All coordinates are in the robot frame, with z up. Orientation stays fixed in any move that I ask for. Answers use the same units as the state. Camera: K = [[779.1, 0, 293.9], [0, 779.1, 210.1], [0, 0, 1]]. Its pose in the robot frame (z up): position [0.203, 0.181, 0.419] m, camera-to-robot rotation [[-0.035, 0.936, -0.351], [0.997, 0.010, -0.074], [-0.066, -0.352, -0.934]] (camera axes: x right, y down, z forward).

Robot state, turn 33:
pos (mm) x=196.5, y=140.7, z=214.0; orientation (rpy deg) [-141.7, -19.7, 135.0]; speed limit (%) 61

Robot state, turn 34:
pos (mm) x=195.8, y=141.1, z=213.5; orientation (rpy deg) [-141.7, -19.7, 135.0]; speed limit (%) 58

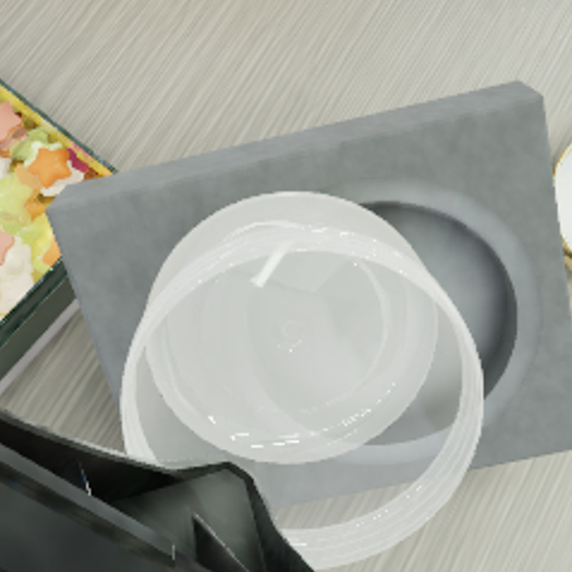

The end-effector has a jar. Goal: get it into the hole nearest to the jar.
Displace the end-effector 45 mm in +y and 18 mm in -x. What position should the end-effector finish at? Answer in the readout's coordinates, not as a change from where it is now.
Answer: x=177.8, y=186.1, z=213.5
